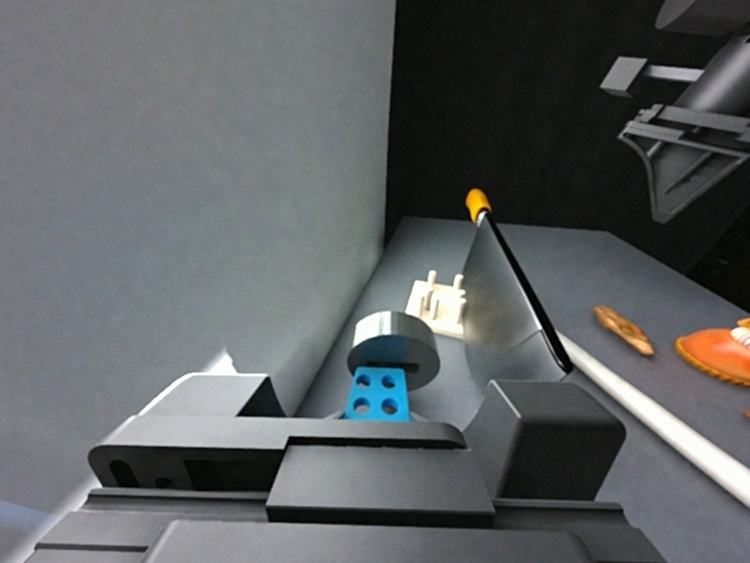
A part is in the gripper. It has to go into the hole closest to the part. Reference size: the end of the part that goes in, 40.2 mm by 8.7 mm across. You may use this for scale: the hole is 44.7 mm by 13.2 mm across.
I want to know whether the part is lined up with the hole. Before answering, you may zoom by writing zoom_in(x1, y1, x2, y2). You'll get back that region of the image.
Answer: zoom_in(300, 350, 430, 480)
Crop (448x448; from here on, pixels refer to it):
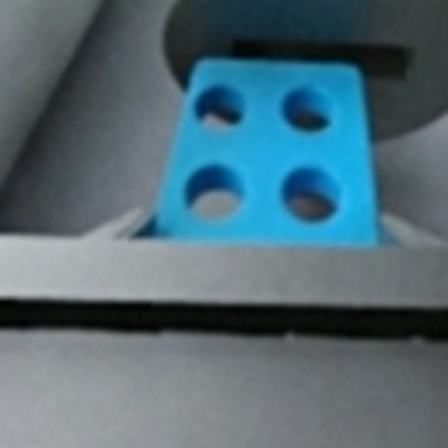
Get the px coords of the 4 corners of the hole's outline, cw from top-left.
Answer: [228, 38], [417, 46], [412, 80], [230, 72]
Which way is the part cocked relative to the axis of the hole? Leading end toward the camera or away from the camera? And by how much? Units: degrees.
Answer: away, 8°
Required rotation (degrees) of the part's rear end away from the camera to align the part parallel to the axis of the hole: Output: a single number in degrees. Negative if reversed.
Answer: +8
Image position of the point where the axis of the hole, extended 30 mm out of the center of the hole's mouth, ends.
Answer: [322, 185]
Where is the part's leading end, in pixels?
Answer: [277, 73]
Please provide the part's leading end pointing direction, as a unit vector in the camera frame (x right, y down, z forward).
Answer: [0.06, -0.42, 0.90]
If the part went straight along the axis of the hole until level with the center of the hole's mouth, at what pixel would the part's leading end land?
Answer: [277, 57]
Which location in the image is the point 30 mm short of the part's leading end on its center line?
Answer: [270, 191]
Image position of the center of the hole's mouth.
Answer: [321, 59]
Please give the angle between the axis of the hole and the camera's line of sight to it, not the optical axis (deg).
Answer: 55°
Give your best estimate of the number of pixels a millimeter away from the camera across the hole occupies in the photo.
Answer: 2.5
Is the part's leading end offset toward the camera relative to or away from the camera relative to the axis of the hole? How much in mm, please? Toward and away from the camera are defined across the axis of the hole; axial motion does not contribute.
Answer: toward, 0.2 mm
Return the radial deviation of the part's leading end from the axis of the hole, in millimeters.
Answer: 10.6 mm
